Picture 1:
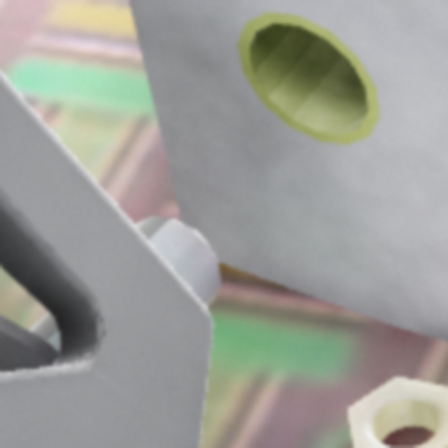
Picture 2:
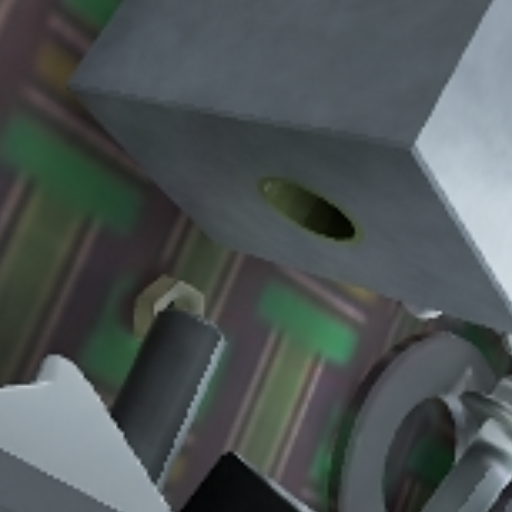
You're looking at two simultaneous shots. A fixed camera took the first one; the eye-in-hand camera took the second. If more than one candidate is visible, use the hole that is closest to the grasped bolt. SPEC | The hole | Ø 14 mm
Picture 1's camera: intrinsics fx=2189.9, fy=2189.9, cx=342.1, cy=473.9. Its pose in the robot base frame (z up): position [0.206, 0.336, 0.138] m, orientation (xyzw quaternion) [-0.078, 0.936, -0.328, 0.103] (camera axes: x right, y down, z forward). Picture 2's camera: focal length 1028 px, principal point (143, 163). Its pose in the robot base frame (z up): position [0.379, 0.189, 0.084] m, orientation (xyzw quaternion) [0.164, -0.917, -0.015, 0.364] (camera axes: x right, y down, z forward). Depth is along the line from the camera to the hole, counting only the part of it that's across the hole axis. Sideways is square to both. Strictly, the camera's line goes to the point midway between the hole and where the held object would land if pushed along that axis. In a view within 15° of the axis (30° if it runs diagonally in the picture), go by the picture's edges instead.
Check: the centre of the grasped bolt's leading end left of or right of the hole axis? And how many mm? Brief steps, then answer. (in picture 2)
Leading end at (194, 321), hole at (309, 211)
Gap along the axis ≈ 21.2 mm
Pushed straight in, it lands at (268, 194)
Its miss has a component of 44.2 px left
Scale that way ≈ 7.24 px/mm
Offset = 44.2 / 7.24 = 6.1 mm
Final answer: 6.1 mm left
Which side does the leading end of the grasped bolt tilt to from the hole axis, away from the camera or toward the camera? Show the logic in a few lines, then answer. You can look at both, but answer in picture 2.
If it were straight, the grasped bolt would be seen about 78° from end-on
It's seen about 74° from end-on
Its rear end leans 78 - 74 = 4° toward the camera, so its leading end points away from the camera
Final answer: Away
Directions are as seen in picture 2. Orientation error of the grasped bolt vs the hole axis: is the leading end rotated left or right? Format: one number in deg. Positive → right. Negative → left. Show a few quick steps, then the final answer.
Leading end at (194, 321)
10 mm back along its center line: (163, 388)
If it were straight, that would be at (156, 386)
The difference has a component of 7.8 px right
At about 7.67 px/mm, that's 7.8 / 7.67 = 1.0 mm
Its rear end leans asin(1.0 / 10) = 6° that way, so its leading end points left
Final answer: -6
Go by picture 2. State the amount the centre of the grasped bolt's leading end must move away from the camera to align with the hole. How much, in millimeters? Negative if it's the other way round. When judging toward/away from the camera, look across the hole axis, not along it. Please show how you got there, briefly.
Picture 2: leading end at (194, 321), hole at (309, 211)
Picture 1: leading end at (183, 253), hole at (308, 79)
Let g be the gap along the axis, d the offset away from picture 2's camera, and s the offset to the right in picture 2
s ≈ -6.1 mm
In picture 2 it looks 20.5 mm out along the axis: 0.94 g + 0.34 d + 0.01 s = 20.5
In picture 1 it looks 1.5 mm across the axis (right is positive): 1.0 d + 0.08 s = 1.5
Solving: g = 21.2 mm, d = 2.0 mm
Final answer: -2.0
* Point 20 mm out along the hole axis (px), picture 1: (200, 209)
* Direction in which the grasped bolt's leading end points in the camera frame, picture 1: [0.51, -0.63, 0.59]
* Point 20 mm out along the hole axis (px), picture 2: (239, 335)
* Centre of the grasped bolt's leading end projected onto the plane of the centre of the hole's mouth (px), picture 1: (296, 117)
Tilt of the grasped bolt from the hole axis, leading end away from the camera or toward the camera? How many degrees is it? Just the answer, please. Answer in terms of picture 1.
6 degrees away
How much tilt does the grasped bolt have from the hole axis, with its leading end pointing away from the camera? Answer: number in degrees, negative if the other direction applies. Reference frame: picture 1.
6
